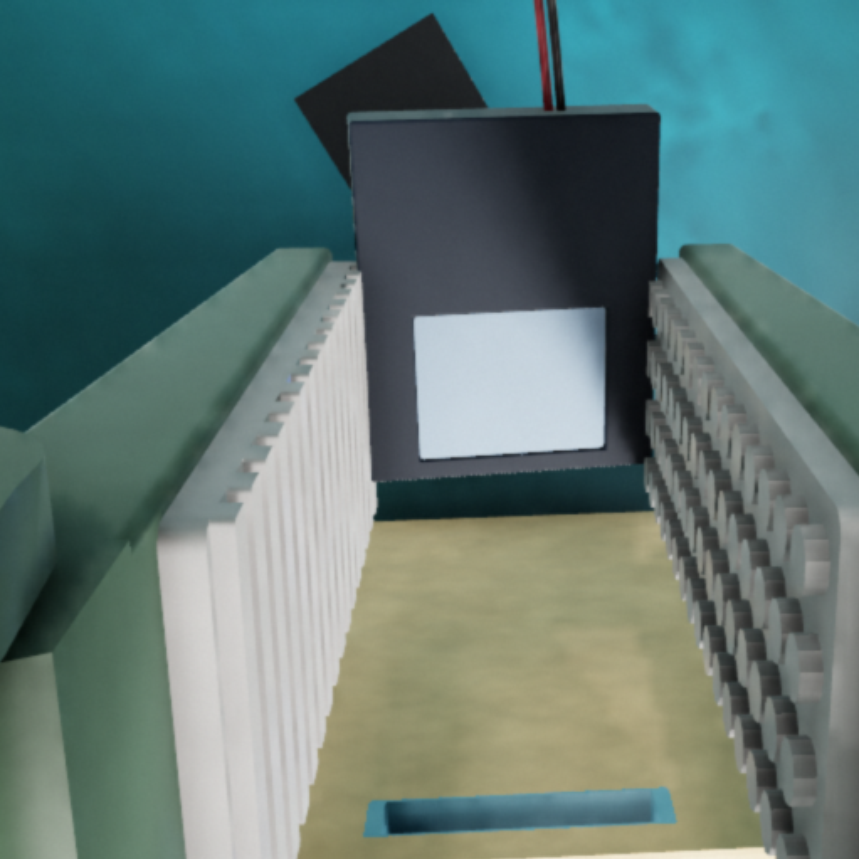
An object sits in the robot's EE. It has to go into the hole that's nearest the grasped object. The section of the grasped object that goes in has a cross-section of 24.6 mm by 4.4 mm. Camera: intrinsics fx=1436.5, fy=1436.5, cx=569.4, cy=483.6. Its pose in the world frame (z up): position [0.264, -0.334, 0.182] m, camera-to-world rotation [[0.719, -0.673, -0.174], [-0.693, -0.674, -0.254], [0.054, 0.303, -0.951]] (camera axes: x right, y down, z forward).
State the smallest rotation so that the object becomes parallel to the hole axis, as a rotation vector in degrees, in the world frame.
[-5, 4, 1]
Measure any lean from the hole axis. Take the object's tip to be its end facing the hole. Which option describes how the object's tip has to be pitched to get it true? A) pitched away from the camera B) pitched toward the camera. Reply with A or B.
B
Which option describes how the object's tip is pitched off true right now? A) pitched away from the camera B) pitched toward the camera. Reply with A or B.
A
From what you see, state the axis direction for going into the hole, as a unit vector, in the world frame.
[-0.68, -0.73, 0.00]
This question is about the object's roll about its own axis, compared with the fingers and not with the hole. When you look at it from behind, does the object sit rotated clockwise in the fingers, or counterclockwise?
counterclockwise
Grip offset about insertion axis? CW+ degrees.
-6°
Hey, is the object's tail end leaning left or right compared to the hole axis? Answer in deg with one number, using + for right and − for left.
1
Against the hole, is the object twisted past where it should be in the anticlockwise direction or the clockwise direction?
anticlockwise
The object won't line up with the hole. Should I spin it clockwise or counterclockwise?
Spin it 6° clockwise.
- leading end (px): (510, 462)
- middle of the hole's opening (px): (520, 811)
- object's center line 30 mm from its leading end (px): (503, 117)
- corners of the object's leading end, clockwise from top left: (368, 462), (641, 444), (651, 463), (370, 482)
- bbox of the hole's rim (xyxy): [380, 789, 659, 834]
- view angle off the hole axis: 59°
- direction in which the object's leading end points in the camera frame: [0.00, 0.91, 0.41]
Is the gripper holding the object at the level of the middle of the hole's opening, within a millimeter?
no
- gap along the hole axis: 34.6 mm
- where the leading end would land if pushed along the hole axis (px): (521, 809)
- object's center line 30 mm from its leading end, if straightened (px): (498, 112)
